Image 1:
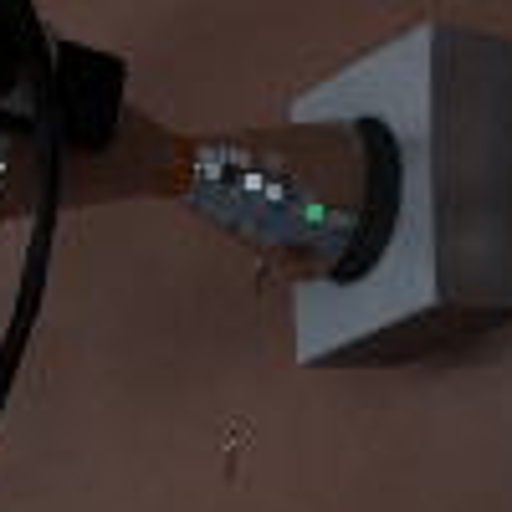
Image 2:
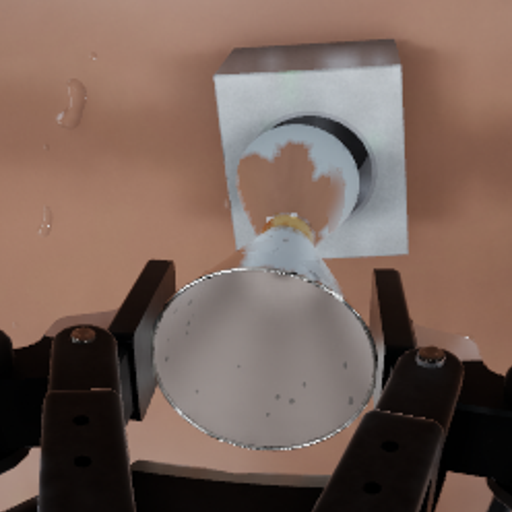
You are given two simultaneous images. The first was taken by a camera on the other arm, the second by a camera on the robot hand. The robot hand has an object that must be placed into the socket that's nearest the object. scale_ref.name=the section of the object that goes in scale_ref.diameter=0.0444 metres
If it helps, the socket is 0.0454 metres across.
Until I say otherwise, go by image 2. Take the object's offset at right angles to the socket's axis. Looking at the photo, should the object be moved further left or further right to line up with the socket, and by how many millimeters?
Further right, 4.3 mm

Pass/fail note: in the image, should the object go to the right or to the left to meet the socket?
To the right

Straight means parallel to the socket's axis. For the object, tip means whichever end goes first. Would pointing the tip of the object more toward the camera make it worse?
No
